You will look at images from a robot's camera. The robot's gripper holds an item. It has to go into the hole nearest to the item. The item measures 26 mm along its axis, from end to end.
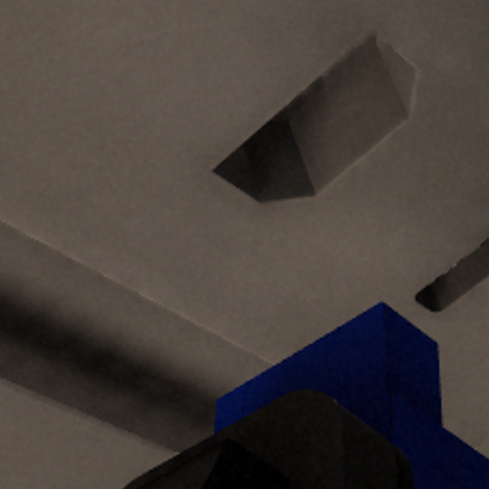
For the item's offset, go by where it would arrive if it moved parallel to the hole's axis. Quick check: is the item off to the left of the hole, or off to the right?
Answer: It's off to the left.

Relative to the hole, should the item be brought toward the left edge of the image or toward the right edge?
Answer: It should be brought toward the right edge.

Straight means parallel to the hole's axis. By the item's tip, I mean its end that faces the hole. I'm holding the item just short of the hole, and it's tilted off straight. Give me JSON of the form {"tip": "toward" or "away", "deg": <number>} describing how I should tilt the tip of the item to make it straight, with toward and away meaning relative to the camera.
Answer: {"tip": "toward", "deg": 4}

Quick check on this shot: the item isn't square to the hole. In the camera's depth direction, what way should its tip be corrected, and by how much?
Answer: Toward the camera, 4°

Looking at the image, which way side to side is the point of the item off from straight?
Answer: Right

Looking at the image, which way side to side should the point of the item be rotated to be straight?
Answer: Left

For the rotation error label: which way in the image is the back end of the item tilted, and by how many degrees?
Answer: Left, 15°

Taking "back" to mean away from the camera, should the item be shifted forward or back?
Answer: back
